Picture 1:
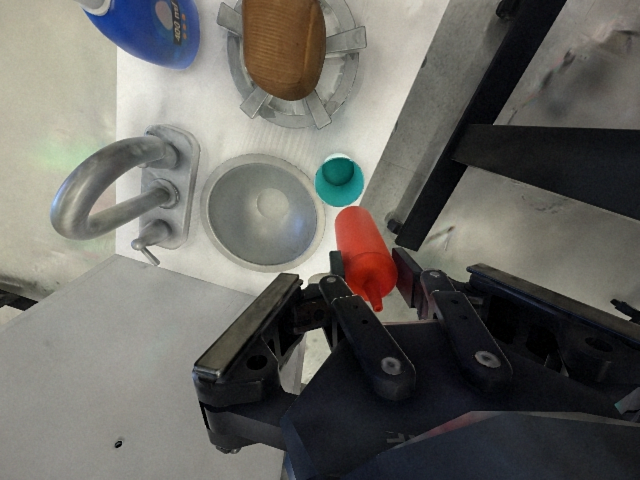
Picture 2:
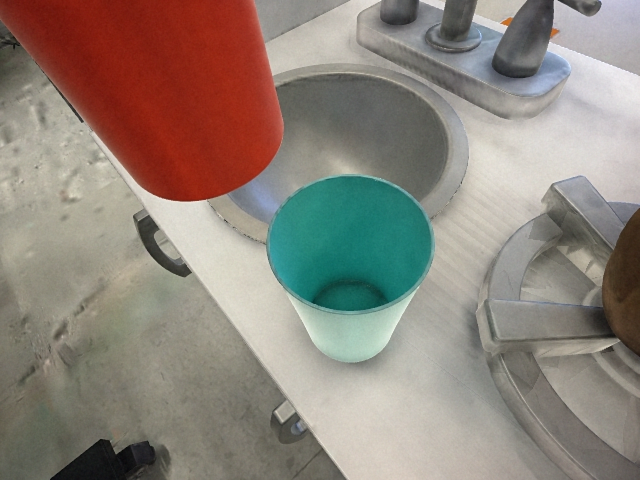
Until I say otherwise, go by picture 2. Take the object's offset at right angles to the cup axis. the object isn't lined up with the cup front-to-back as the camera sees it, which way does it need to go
forward, toward the camera

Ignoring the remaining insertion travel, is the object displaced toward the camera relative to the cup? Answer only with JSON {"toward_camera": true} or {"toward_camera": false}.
{"toward_camera": false}

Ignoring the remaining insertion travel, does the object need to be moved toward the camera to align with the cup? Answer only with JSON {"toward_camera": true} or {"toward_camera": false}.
{"toward_camera": true}

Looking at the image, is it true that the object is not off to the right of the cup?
Yes

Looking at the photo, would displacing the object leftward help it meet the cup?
No

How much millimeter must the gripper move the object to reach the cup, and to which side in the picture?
29.2 mm to the right

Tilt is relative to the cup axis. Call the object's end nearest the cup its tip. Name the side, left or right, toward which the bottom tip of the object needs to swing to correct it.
left

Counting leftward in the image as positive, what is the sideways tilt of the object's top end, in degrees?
2°
